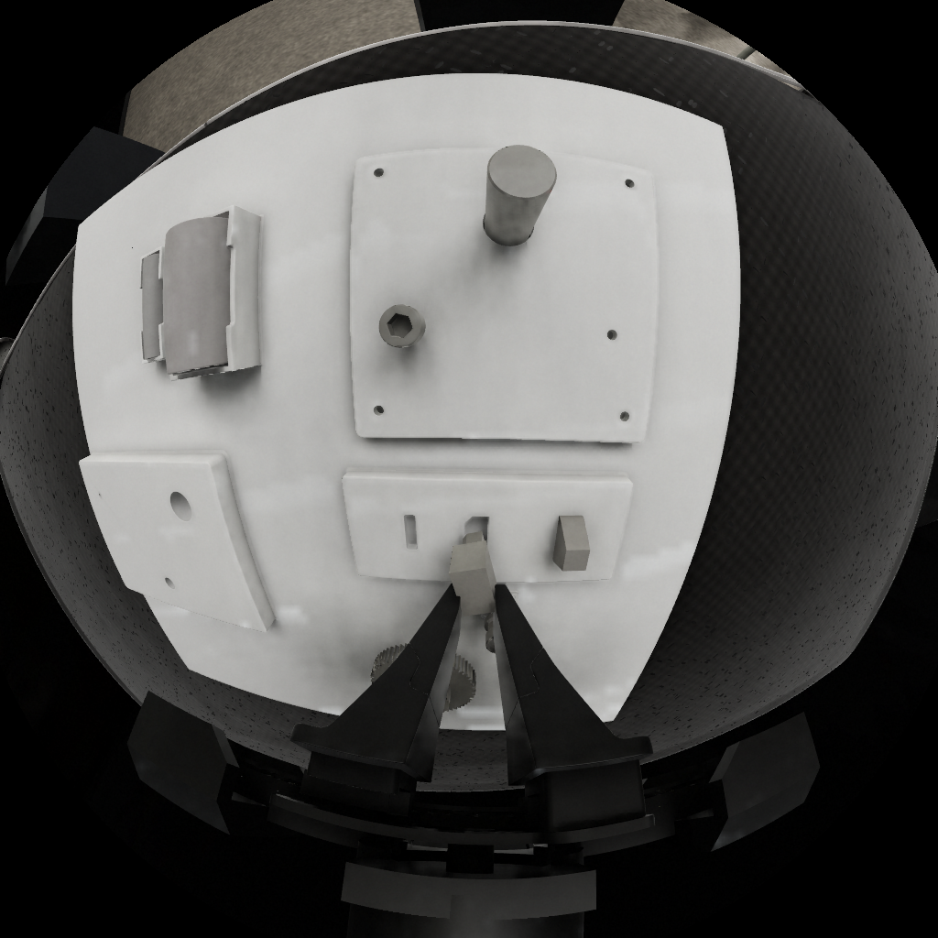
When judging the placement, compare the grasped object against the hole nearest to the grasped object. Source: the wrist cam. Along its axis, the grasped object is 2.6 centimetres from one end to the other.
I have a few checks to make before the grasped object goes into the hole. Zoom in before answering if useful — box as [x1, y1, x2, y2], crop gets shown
[400, 500, 540, 640]
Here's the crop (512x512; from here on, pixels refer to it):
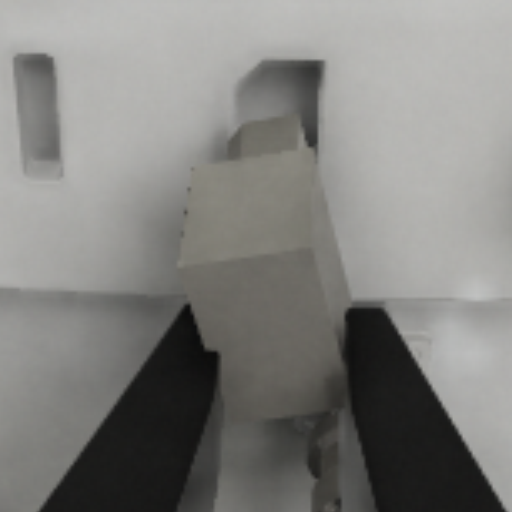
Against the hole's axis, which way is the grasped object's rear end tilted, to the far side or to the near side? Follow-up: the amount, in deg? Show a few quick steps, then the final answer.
If it were straight, the grasped object would be seen about 34° from end-on
It's seen about 36° from end-on
Its rear end leans 36 - 34 = 2° to the far side, so its leading end points to the near side
Answer: 2° to the far side
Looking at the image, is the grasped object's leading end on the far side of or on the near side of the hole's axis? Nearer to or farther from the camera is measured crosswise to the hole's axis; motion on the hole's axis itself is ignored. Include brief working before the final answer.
Leading end at (277, 181), hole at (275, 134)
Gap along the axis ≈ 3.9 mm
Pushed straight in, it lands at (278, 161)
Its miss has a component of 27.7 px to the far side
Scale that way ≈ 7.5 px/mm
Offset = 27.7 / 7.5 = 3.7 mm
Answer: Far side
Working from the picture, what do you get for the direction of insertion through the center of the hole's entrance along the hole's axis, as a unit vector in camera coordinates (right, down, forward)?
[0.03, -0.36, 0.93]
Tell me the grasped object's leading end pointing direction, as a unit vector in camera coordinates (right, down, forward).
[0.05, -0.39, 0.92]
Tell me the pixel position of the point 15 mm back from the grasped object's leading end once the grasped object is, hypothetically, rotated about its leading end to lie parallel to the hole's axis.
(276, 264)
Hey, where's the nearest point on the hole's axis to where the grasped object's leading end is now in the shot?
(275, 153)
